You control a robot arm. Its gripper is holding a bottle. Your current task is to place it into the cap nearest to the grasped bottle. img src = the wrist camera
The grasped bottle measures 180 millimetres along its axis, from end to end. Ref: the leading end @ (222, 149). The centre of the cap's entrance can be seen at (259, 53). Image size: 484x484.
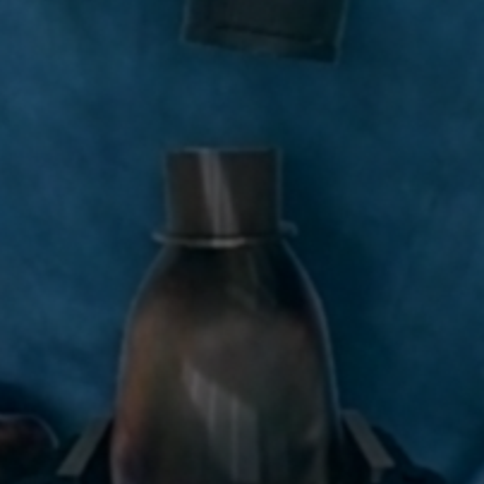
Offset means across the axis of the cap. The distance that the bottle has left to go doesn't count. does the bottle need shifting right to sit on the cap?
yes

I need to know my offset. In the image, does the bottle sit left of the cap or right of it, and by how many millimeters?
Left of it, 5.1 mm

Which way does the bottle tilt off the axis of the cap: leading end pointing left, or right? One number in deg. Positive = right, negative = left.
-9

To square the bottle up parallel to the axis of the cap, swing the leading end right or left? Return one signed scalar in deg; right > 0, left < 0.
9

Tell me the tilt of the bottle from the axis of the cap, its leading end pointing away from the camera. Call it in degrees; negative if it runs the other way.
8

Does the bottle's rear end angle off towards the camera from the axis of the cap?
yes

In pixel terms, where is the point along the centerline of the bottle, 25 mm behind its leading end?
(224, 263)

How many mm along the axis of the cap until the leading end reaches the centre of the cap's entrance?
19.4 mm

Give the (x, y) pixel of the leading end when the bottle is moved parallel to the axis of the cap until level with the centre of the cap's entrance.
(234, 49)

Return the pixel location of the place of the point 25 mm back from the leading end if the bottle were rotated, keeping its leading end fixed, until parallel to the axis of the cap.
(208, 258)
